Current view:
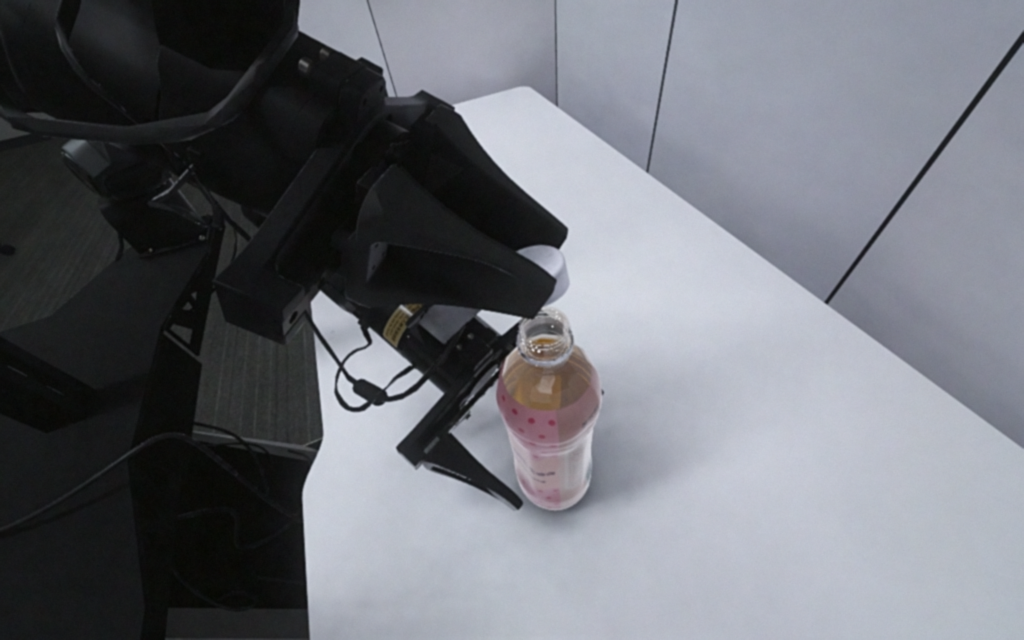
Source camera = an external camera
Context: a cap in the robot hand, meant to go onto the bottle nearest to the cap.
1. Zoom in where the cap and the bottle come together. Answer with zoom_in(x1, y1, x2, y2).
zoom_in(470, 220, 620, 370)
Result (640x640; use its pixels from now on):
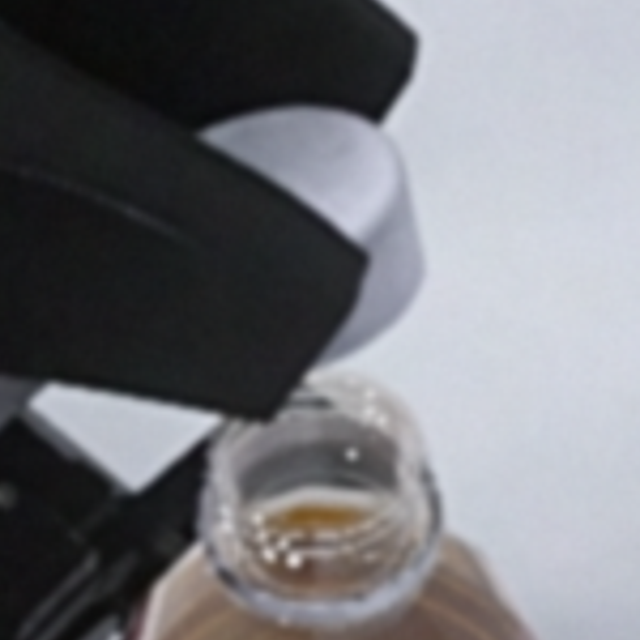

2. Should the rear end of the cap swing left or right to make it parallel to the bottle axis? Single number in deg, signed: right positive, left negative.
10

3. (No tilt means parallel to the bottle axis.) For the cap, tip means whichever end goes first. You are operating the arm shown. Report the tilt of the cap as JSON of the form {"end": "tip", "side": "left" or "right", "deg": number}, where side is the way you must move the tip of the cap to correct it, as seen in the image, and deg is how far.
{"end": "tip", "side": "left", "deg": 10}

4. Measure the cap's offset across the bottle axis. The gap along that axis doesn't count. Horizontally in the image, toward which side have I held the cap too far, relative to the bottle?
The left.

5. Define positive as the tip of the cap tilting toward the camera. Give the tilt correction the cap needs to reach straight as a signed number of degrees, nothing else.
-7

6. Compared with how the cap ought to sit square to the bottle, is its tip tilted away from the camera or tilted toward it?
Toward it

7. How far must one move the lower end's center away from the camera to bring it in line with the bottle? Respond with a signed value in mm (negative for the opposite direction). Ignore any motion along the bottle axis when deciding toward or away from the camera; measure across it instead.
-1.8

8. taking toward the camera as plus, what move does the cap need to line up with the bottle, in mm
+1.8 mm
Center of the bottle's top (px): (319, 447)
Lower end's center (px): (285, 285)
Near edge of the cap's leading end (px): (288, 379)
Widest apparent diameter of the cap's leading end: 285 px
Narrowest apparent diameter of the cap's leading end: 173 px
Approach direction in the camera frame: [0.10, 0.64, 0.76]
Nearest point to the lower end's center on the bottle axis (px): (310, 295)
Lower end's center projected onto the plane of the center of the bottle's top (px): (297, 437)
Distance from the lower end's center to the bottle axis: 3.1 mm
